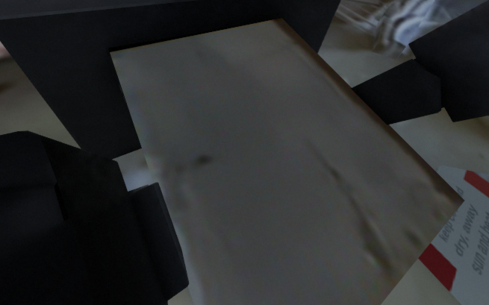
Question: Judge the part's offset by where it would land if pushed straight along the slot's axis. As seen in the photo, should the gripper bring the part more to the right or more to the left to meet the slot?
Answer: It should bring it more to the left.
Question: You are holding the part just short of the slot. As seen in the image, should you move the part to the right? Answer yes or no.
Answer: No
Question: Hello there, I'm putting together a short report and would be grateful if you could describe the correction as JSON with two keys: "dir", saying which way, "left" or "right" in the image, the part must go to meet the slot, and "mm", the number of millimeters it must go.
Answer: {"dir": "left", "mm": 0.8}
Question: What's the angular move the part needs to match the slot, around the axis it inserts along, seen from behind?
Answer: 2 degrees clockwise
